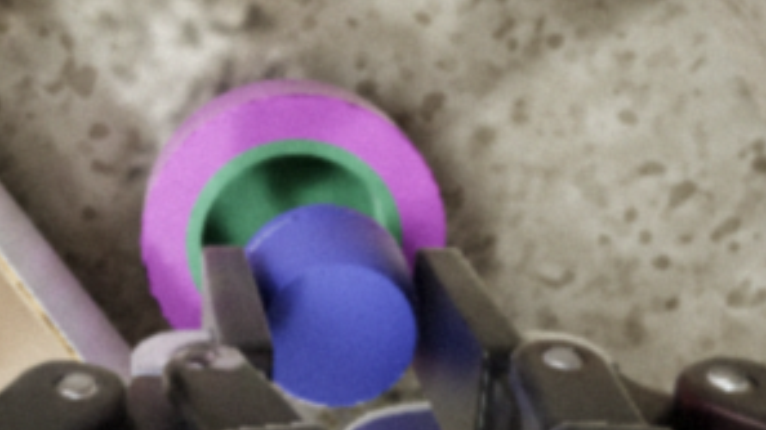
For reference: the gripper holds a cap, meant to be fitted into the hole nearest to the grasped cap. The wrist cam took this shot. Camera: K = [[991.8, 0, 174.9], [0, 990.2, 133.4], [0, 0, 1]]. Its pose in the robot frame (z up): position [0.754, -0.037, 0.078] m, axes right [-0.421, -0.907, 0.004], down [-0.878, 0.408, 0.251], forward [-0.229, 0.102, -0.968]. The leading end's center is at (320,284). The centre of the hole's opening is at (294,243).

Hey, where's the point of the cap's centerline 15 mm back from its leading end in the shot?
(332,319)
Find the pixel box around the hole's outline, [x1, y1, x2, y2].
[200, 153, 387, 329]
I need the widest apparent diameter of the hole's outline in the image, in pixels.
187
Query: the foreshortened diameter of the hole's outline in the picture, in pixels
174
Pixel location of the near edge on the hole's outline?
(264,159)
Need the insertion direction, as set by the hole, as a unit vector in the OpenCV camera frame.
[0.00, -0.25, 0.97]
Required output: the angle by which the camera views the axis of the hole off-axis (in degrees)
22.0
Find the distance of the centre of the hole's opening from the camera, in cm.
19.4 cm
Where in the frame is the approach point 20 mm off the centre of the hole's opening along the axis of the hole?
(307,284)
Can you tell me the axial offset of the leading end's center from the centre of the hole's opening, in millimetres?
12
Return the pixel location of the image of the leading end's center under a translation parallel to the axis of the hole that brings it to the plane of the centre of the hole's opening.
(311,260)
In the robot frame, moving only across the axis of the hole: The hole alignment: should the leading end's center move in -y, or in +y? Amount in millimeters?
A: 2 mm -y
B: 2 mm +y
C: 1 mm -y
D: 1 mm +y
B
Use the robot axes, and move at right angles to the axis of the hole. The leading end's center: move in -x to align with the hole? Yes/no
No
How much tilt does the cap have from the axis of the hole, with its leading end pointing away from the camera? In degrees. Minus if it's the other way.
0.2
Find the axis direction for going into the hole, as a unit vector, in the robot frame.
[0.00, 0.00, -1.00]
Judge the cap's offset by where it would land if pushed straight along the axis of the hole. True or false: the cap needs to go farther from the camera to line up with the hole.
False
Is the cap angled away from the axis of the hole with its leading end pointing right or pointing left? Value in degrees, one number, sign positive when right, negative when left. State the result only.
0.1
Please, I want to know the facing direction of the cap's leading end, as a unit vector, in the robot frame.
[0.00, 0.00, -1.00]
